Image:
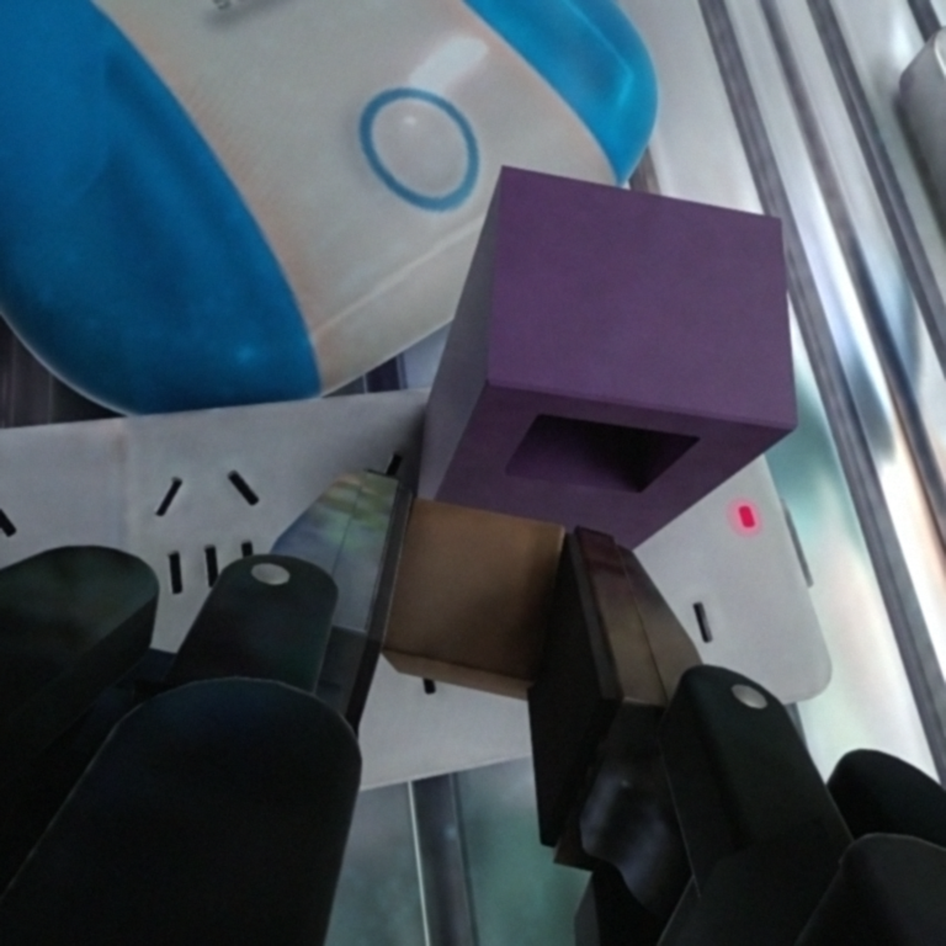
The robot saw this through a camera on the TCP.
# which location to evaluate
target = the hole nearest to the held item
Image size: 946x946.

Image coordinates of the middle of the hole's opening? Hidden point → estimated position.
[594, 457]

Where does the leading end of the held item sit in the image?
[491, 533]

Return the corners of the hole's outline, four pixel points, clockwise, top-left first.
[538, 413], [702, 437], [640, 493], [500, 474]

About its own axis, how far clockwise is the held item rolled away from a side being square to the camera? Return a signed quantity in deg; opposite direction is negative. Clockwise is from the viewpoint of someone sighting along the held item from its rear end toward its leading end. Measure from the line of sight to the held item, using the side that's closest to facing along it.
-6

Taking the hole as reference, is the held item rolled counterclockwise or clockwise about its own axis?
counterclockwise

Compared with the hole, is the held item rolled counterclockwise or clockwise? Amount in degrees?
14° counterclockwise

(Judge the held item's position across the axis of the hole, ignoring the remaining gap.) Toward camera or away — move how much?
5 mm toward the camera.

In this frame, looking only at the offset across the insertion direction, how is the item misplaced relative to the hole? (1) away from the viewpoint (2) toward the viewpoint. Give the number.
1

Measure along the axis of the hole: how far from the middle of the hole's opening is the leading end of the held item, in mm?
10 mm

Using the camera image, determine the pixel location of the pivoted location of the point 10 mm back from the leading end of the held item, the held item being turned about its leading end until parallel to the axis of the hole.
[486, 606]

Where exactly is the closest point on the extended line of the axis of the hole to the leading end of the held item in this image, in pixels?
[593, 527]

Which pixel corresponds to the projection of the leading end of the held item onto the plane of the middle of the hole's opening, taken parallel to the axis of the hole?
[495, 467]

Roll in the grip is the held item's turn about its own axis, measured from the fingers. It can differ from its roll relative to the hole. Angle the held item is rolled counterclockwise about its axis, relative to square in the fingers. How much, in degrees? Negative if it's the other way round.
14

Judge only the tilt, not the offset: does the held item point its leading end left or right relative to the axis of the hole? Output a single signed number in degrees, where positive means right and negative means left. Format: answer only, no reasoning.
9

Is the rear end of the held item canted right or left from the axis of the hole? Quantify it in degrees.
9° left
